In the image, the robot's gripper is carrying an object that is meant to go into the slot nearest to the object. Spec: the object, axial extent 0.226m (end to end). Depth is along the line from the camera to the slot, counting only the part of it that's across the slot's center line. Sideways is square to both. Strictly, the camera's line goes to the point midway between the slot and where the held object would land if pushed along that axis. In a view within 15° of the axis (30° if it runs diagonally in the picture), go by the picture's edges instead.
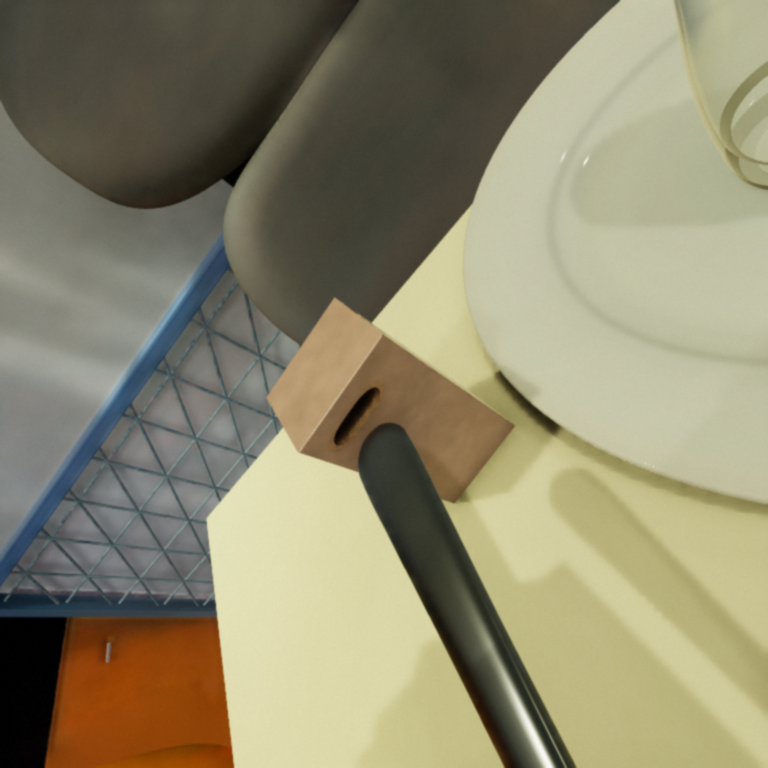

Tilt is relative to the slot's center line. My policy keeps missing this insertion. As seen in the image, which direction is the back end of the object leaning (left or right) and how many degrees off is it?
Left, 9 degrees
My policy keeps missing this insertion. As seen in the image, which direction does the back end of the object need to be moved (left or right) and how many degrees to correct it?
Right, 9 degrees
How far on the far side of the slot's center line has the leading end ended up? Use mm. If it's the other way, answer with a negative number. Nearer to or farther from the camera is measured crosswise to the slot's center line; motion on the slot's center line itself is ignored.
-1.8
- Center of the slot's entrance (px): (357, 416)
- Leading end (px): (371, 432)
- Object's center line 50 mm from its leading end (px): (442, 571)
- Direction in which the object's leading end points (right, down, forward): [-0.35, -0.53, 0.77]
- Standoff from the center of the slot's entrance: 11.8 mm
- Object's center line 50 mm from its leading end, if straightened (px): (473, 553)
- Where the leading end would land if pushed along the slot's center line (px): (354, 413)
